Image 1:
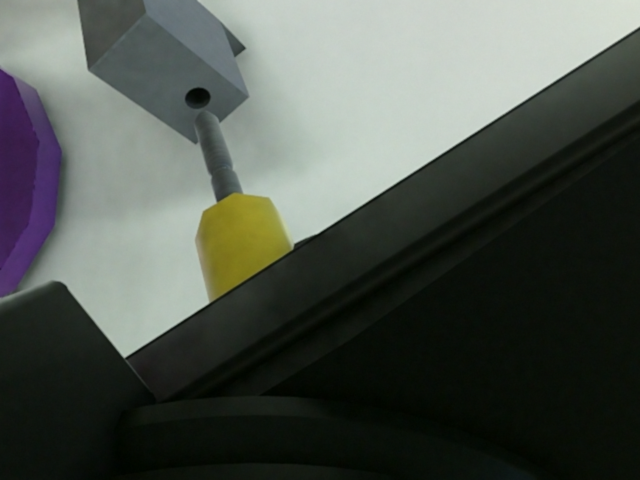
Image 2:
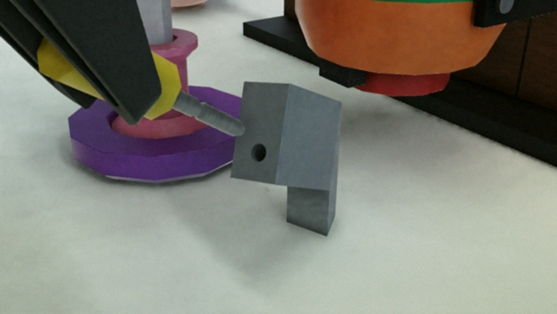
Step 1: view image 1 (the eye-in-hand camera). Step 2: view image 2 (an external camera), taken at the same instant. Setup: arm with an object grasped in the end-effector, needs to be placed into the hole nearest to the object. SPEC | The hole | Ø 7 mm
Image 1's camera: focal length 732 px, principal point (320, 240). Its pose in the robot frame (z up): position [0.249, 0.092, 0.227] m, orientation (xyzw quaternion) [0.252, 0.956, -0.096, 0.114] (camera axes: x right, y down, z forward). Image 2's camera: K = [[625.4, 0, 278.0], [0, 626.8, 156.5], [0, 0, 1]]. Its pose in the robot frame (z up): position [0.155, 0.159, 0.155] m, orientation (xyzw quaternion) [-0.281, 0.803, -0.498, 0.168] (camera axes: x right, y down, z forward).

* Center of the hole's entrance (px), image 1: (197, 98)
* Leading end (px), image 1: (204, 116)
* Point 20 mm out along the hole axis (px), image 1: (212, 144)
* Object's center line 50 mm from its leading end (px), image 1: (242, 236)
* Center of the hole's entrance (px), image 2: (258, 152)
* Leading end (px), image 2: (241, 130)
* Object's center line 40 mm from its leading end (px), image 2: (172, 97)
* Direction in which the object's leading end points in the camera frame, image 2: [0.46, 0.21, 0.86]
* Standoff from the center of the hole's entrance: 17.9 mm
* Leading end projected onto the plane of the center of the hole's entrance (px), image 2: (269, 136)
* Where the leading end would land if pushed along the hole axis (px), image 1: (191, 75)
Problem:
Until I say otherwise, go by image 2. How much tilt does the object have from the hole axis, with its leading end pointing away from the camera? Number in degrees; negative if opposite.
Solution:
4
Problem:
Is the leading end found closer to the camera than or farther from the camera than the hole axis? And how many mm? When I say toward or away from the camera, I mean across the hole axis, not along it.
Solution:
Closer, 3.6 mm
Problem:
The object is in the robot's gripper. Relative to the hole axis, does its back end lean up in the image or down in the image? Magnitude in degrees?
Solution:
Up, 8°
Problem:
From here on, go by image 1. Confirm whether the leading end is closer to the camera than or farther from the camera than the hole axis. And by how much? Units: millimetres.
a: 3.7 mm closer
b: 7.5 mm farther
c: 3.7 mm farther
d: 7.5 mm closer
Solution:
d
